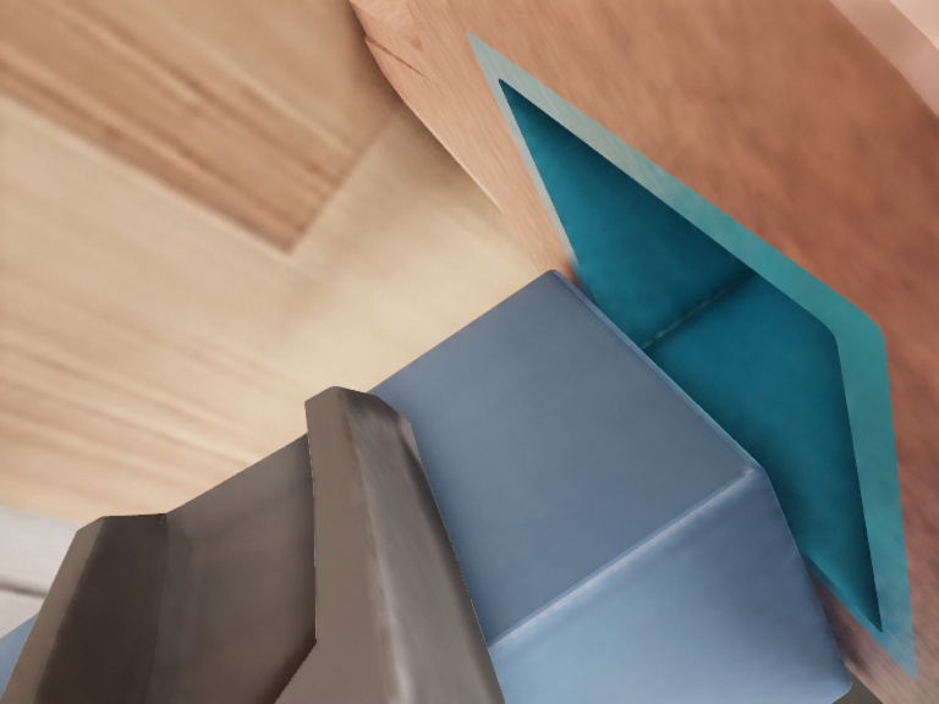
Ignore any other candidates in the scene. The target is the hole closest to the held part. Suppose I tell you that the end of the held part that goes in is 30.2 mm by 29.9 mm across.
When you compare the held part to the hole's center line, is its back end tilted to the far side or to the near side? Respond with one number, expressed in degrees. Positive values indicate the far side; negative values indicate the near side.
1

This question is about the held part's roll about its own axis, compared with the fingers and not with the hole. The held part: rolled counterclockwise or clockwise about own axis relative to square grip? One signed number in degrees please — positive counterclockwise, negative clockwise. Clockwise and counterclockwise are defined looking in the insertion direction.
6

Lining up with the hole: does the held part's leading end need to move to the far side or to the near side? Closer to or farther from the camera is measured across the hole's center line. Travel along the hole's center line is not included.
near side

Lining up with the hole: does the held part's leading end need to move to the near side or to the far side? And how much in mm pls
18.6 mm to the near side

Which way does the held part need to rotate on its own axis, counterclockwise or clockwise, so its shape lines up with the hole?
clockwise

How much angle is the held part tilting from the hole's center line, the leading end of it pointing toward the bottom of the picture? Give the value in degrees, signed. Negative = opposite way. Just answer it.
1

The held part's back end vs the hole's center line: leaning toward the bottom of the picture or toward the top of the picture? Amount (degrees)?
1° up

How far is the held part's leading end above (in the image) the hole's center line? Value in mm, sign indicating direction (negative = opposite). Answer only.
-7.2
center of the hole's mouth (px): (687, 351)
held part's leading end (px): (699, 466)
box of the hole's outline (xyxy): [495, 74, 883, 635]
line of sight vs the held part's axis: 81°
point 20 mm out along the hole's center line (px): (428, 529)
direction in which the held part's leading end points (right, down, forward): [0.83, -0.56, 0.01]

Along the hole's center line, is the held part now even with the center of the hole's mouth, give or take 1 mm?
yes
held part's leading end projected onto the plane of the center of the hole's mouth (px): (704, 462)
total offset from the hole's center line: 19.9 mm
